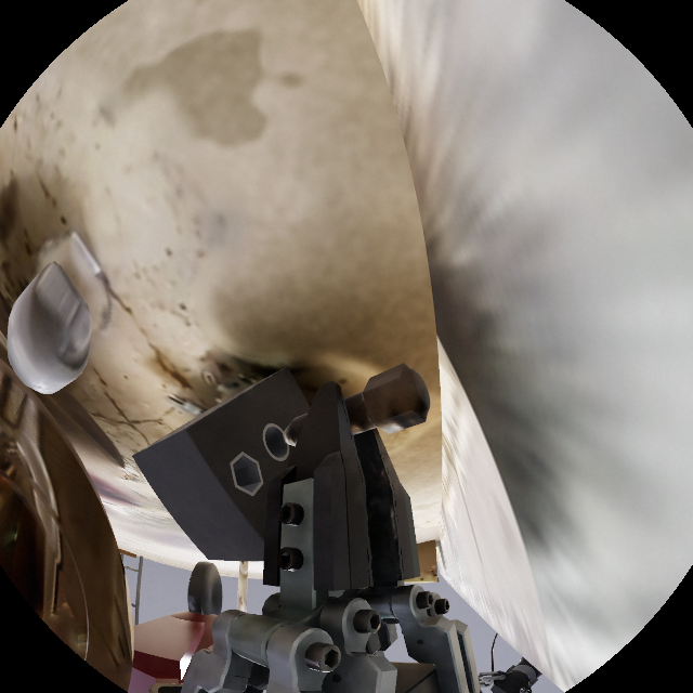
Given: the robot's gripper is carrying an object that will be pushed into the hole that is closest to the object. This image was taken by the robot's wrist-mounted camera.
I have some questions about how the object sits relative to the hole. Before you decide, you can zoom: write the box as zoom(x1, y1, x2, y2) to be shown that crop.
zoom(180, 360, 390, 570)
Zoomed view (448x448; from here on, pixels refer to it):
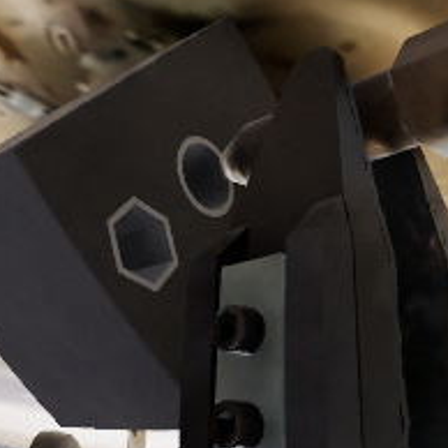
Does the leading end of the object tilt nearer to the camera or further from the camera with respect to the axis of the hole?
further
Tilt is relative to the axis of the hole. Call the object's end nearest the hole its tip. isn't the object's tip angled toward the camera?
no
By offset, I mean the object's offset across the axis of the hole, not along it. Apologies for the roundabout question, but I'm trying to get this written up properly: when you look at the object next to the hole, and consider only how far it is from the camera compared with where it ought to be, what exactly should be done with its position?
Move it farther from the camera
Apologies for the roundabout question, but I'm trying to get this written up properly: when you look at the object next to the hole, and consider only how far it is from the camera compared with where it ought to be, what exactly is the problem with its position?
It's too close to the camera
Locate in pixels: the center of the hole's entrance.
(206, 176)
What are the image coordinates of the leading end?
(230, 166)
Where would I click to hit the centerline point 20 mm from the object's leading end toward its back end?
(316, 137)
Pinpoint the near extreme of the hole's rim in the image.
(185, 183)
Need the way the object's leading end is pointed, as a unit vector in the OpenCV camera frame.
[-0.80, 0.41, 0.45]
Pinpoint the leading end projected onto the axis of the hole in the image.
(248, 160)
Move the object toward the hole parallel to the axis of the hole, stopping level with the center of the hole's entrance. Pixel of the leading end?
(187, 181)
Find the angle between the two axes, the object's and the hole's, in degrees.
11°
